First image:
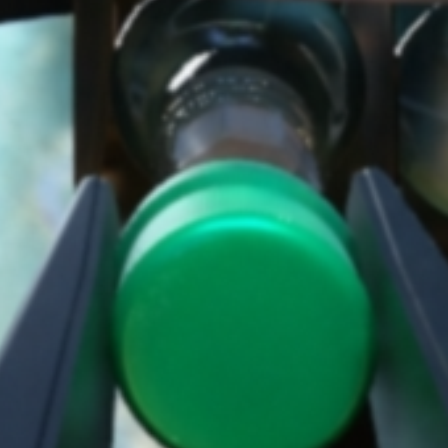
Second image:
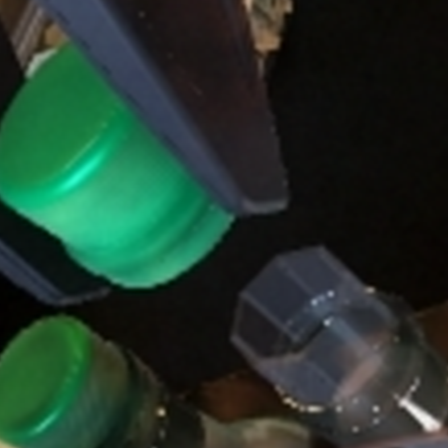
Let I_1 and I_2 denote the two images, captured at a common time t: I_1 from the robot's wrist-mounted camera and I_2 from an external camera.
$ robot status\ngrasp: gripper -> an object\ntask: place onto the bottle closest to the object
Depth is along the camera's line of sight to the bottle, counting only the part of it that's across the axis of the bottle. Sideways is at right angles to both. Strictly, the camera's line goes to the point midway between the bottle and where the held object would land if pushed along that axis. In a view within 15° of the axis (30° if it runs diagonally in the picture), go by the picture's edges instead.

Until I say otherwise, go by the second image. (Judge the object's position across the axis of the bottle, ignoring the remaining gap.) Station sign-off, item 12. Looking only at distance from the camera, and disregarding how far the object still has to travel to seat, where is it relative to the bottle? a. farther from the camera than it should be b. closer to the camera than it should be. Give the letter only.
b

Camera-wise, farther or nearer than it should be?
Nearer

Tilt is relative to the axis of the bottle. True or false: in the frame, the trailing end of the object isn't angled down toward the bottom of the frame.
False
